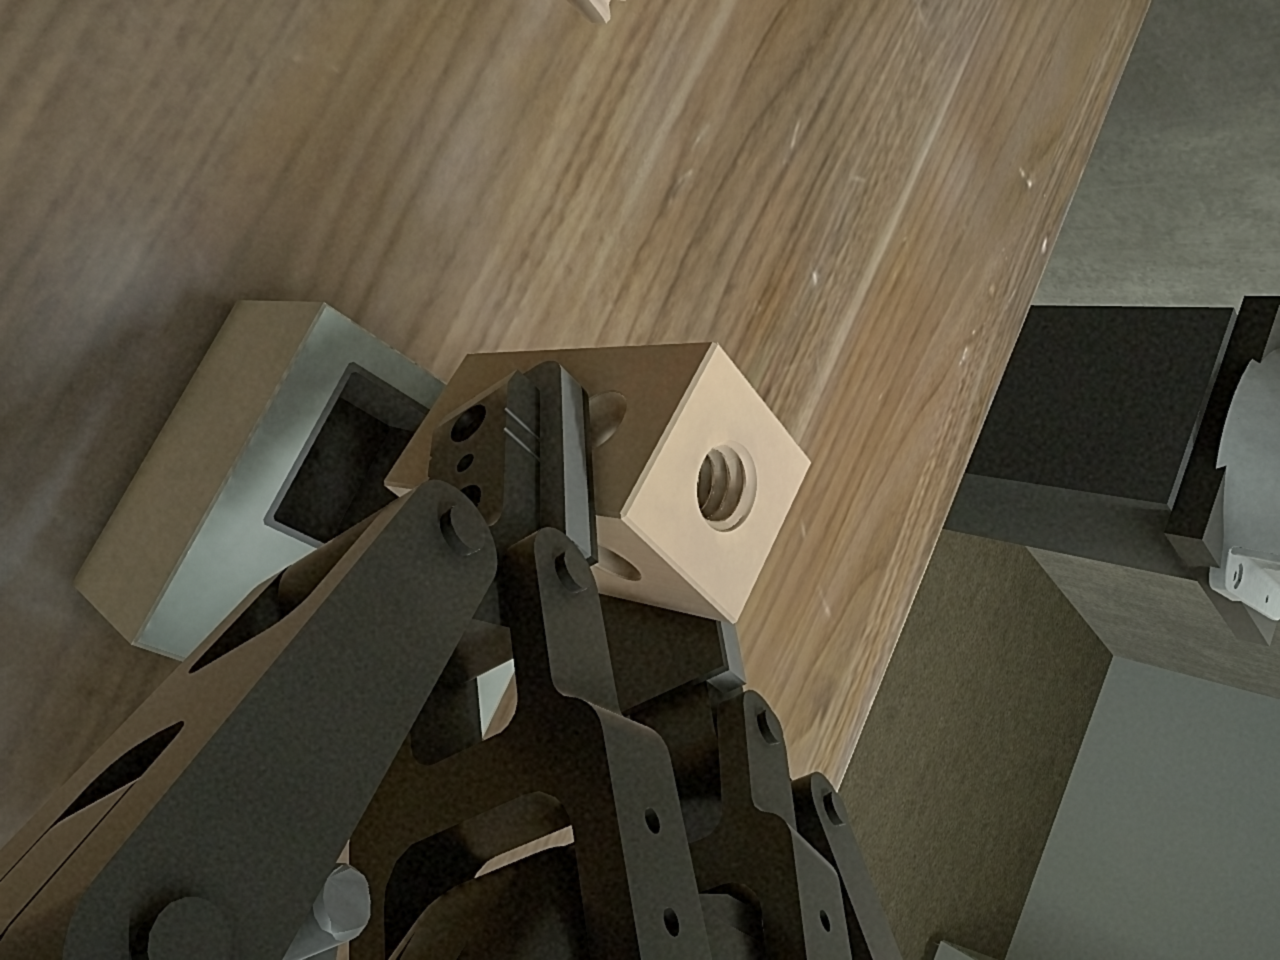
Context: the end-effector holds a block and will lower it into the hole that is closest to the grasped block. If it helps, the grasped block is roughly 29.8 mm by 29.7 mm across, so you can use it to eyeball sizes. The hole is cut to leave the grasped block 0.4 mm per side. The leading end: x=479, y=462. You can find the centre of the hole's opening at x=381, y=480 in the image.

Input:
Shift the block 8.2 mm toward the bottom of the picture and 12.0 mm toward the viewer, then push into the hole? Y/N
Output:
No. Swing the block's back end 5° toward the bottom of the picture, pivoting on its leading end. Turn it 9° anticlockwise, as seen from its back end. Then make that move, and slide it straight in.

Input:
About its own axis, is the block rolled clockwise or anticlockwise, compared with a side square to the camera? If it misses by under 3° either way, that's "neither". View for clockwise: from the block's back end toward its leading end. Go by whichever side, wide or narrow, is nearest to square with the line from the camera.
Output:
clockwise

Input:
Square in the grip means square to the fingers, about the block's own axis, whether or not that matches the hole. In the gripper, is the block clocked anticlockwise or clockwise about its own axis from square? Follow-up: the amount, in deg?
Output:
1° clockwise
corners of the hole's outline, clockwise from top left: x=353, y=370, x=476, y=446, x=406, y=582, x=271, y=519
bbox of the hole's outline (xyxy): [271, 370, 476, 582]
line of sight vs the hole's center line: 28°
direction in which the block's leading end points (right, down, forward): [-0.70, -0.07, 0.71]
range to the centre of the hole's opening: 18.7 cm
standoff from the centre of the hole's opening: 12.5 mm
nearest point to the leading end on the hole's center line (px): x=413, y=490
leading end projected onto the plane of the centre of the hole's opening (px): x=446, y=454
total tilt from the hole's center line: 5°
